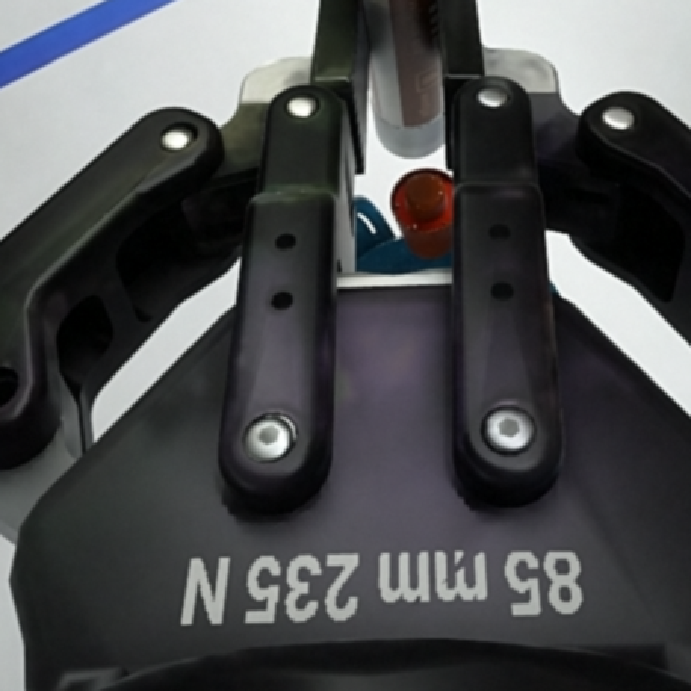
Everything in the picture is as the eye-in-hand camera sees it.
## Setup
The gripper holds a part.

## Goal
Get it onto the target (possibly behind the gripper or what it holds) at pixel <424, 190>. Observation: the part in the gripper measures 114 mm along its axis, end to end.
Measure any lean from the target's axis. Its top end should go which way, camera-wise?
Away from the camera.
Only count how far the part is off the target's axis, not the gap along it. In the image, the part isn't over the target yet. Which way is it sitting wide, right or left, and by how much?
Left, 0.9 mm
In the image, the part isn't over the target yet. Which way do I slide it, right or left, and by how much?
Right, 0.9 mm
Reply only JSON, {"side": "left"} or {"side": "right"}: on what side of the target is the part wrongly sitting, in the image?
{"side": "left"}
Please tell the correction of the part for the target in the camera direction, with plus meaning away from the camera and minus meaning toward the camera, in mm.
-8.1 mm
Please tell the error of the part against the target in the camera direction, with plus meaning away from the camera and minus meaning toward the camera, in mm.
+8.1 mm
